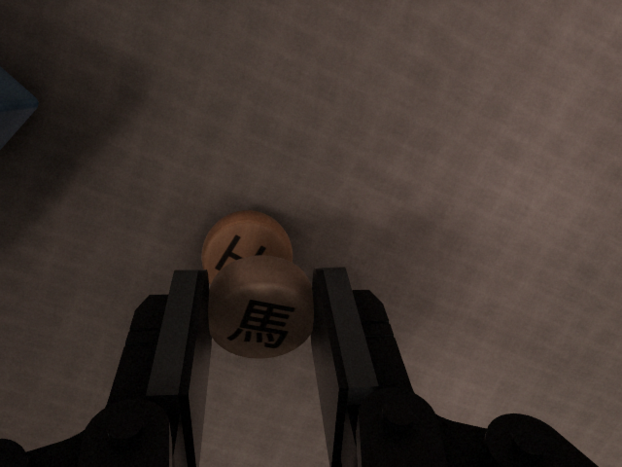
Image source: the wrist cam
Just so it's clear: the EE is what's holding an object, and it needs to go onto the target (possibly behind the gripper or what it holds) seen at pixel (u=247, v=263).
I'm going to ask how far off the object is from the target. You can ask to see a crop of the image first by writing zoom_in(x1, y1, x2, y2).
zoom_in(150, 170, 370, 390)
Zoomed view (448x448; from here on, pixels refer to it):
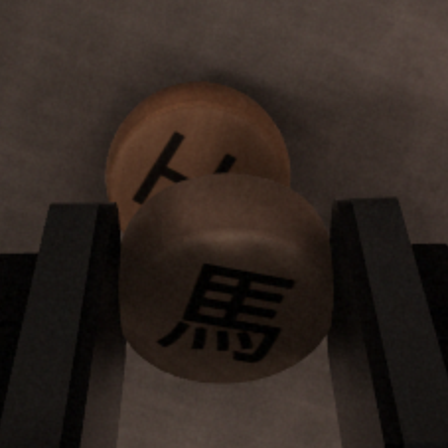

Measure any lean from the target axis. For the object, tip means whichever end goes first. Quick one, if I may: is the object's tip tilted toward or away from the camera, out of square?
Toward

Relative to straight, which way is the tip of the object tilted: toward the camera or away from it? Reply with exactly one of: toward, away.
toward

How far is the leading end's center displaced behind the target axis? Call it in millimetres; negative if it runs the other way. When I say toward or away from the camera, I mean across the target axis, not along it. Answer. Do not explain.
-1

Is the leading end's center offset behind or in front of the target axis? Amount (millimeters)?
In front, 1 mm
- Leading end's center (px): [226, 249]
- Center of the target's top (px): [199, 190]
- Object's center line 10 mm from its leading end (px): [227, 312]
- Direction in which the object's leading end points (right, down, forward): [-0.09, -0.61, 0.79]
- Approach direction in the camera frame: [-0.11, -0.34, 0.93]
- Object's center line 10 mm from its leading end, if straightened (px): [228, 289]
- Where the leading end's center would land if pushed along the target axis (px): [222, 185]
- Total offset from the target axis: 3 mm
